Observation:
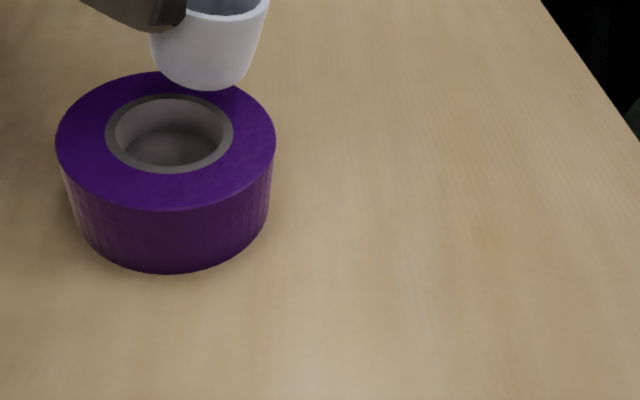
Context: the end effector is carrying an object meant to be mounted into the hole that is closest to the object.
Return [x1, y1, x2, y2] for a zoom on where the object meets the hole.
[10, 0, 300, 290]
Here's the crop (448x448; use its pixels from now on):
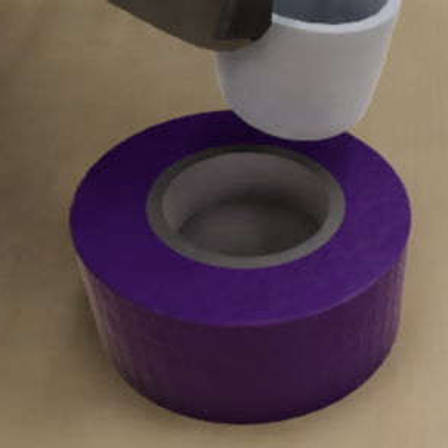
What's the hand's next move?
Swing the object's tail end 6° left and 5° farther from the camera, pivoting on its leading end. Move the object 8.7 mm left and 9.6 mm closer to the camera. Then push it straight in.
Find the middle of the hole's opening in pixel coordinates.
(248, 201)
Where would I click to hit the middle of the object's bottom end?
(294, 96)
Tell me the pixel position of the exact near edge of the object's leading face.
(297, 144)
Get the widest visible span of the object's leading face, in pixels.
149
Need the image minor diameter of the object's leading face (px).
89
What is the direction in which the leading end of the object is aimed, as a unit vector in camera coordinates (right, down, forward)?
[-0.26, 0.61, 0.75]
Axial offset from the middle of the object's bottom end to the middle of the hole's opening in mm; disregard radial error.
15.5 mm
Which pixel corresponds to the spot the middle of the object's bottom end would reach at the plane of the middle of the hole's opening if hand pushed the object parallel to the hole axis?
(296, 167)
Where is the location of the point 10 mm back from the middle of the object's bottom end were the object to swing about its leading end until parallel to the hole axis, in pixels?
(293, 43)
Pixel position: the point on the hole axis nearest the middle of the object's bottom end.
(242, 128)
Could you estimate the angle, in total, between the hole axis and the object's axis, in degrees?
7
